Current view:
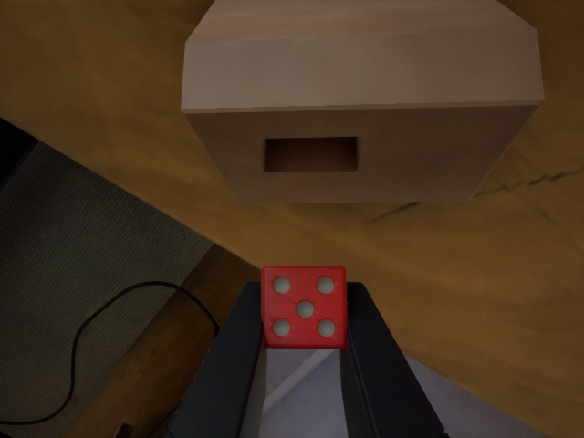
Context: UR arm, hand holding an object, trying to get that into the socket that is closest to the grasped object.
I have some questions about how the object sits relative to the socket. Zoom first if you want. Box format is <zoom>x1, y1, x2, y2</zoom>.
<zoom>120, 90, 460, 430</zoom>
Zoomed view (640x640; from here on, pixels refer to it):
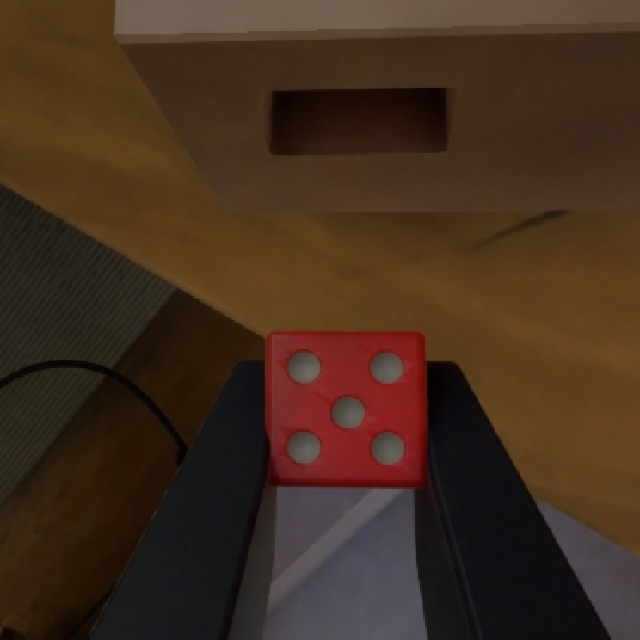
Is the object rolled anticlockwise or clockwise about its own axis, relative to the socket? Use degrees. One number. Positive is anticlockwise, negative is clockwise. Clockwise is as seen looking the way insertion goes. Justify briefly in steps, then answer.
Across its leading end, its midline runs from (269, 339) to (423, 339)
Matched to the socket, that would run from (270, 339) to (423, 339)
So it's rolled about 1° clockwise
Answer: -1
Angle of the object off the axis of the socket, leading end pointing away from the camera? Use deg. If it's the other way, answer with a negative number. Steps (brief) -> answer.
If it were straight, the object would be seen about 81° from end-on
It's seen about 83° from end-on
Its back end leans 83 - 81 = 2° further from the camera, so its leading end points nearer to the camera
Answer: -2
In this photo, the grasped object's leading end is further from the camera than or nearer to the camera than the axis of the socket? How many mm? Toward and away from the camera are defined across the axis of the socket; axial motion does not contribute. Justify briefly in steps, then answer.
Leading end at (346, 339), socket at (355, 124)
Gap along the axis ≈ 19.5 mm
Pushed straight in, it lands at (348, 159)
Its miss has a component of 34.9 px further from the camera
Scale that way ≈ 3.32 px/mm
Offset = 34.9 / 3.32 = 10.5 mm
Answer: 10.5 mm further
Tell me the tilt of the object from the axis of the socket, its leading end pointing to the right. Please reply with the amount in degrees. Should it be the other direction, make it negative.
0
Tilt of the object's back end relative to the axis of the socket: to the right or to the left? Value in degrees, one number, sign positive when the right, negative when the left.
0
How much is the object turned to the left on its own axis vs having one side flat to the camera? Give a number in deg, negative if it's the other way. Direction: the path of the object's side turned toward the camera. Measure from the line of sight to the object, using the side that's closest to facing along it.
3
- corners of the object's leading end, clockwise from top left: (260, 329), (424, 329), (422, 348), (278, 347)
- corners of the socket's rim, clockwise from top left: (245, 91), (456, 87), (451, 152), (271, 155)
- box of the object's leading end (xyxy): [260, 329, 424, 348]
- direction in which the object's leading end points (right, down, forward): [0.01, -0.98, 0.22]
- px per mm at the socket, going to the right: 10.3
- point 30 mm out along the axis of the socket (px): (353, 436)
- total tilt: 2 deg
